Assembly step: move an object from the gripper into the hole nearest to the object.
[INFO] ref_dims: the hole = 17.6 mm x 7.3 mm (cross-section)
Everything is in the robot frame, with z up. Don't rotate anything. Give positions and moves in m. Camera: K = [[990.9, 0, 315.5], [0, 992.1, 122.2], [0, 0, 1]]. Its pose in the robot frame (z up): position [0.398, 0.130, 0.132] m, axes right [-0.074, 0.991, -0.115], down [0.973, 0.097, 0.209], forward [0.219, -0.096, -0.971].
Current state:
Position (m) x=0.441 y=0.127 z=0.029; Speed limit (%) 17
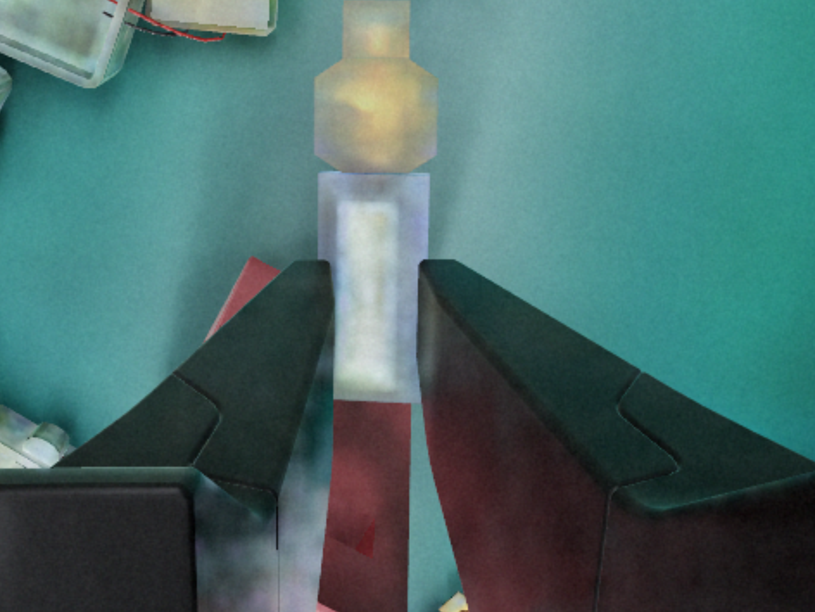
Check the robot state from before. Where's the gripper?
x=0.441 y=0.127 z=0.029

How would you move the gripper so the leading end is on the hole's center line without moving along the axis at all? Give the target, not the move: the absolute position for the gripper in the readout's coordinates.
x=0.441 y=0.127 z=0.029
